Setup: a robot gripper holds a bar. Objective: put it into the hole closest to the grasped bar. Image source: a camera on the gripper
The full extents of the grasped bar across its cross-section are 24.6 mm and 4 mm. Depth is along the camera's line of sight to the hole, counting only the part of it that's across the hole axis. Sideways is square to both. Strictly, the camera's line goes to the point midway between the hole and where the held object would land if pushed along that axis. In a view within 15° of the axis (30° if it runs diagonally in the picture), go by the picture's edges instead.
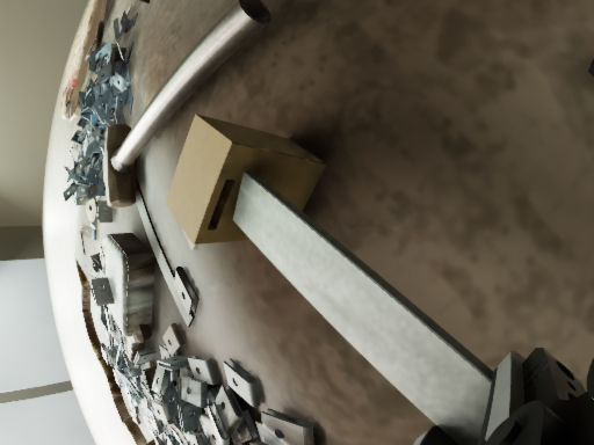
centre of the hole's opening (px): x=220, y=205
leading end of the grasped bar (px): x=241, y=195
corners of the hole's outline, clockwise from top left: x=226, y=179, x=235, y=179, x=215, y=229, x=206, y=230
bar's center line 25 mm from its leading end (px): x=274, y=227
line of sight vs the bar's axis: 43.0 degrees
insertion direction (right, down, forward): [-0.65, -0.57, 0.51]
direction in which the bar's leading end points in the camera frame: [-0.61, -0.53, 0.58]
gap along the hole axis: 1.2 mm
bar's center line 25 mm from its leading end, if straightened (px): x=276, y=229
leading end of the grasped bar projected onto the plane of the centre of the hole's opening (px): x=239, y=194

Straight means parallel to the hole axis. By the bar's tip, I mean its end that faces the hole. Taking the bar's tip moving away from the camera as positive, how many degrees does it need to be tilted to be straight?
-5.0°

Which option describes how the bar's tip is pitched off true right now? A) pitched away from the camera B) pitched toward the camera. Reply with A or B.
A

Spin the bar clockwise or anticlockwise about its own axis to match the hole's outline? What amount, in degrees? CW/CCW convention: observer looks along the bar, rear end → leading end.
9.5 degrees clockwise

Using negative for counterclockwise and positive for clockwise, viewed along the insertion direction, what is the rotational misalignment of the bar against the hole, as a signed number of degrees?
-9.5°

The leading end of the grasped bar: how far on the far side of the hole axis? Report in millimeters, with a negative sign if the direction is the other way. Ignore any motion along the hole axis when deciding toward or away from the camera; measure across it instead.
3.4

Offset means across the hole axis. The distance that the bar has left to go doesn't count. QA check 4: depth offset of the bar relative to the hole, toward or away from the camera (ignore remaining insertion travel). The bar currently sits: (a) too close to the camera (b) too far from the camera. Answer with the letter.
b
